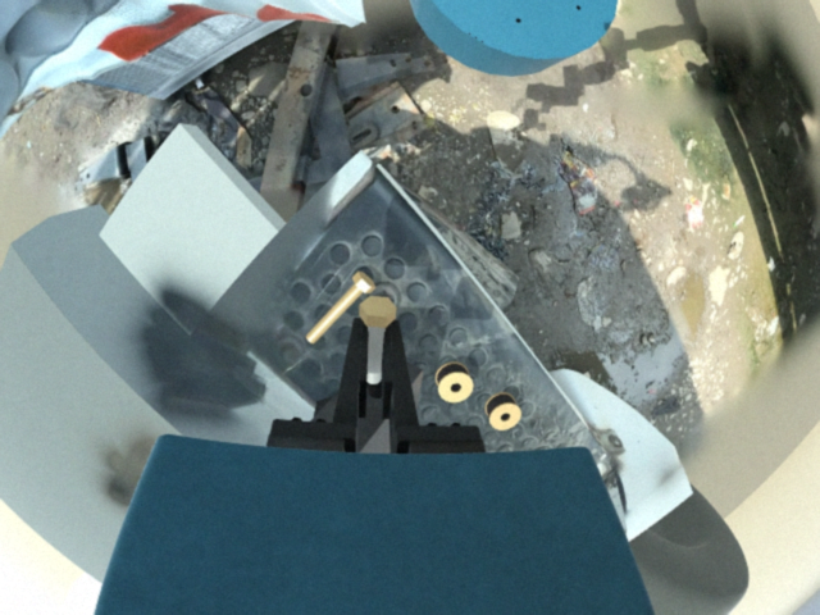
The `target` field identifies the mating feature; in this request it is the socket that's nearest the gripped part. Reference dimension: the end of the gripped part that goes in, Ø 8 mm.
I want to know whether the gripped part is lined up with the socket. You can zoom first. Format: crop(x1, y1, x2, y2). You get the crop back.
crop(310, 320, 440, 450)
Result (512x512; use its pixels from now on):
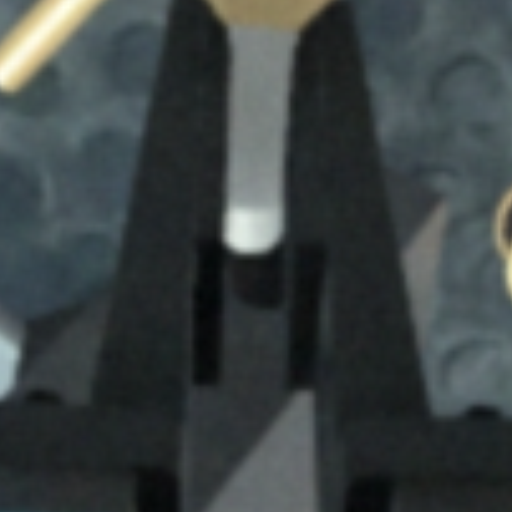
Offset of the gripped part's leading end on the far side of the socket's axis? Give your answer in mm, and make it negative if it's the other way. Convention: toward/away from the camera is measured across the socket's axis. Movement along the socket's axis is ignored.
-10.0
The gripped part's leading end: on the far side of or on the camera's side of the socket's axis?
Camera's side
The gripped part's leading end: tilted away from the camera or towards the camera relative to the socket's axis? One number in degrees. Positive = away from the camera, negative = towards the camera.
0
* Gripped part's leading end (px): [250, 231]
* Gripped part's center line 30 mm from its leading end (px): [261, 54]
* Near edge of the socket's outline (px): [267, 309]
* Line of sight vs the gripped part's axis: 42°
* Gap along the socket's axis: 20.4 mm
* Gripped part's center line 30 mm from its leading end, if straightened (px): [256, 55]
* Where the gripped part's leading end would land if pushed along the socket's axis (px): [247, 329]
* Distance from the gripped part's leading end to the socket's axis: 10.4 mm
